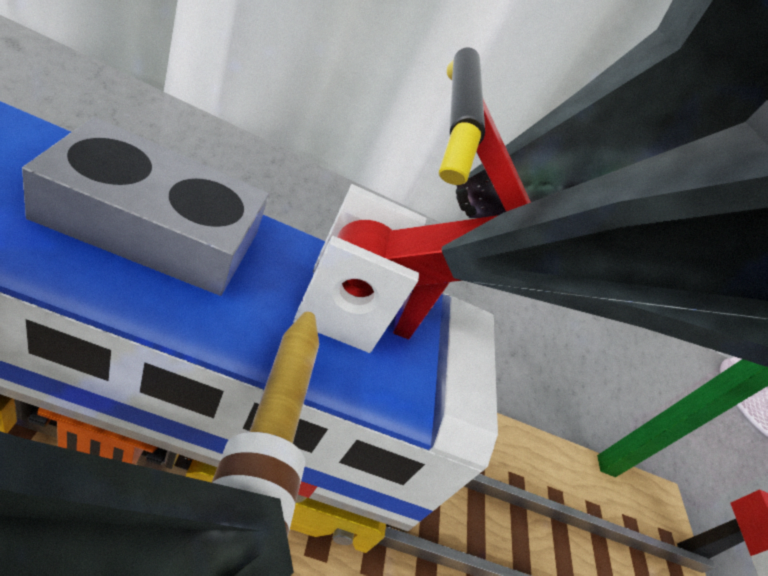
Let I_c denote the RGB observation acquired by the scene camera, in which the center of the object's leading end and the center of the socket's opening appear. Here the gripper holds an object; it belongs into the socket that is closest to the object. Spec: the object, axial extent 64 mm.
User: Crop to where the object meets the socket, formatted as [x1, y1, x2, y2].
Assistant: [190, 250, 410, 470]
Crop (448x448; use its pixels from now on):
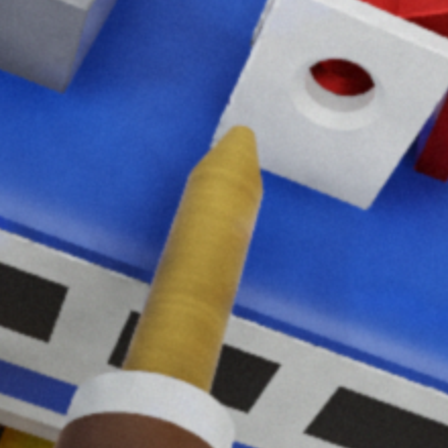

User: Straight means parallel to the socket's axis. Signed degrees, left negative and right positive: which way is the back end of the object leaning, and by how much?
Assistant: +2°

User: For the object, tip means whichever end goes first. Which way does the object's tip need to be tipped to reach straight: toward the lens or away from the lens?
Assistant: Toward the lens, by 3°.

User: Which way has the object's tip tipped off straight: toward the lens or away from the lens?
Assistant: Away from the lens, by 3°.
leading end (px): (241, 135)
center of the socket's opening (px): (338, 93)
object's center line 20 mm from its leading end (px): (198, 275)
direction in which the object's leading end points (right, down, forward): [0.10, -0.63, 0.77]
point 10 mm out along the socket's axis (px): (321, 153)
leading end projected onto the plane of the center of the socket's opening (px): (261, 79)
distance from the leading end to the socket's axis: 0.92 cm
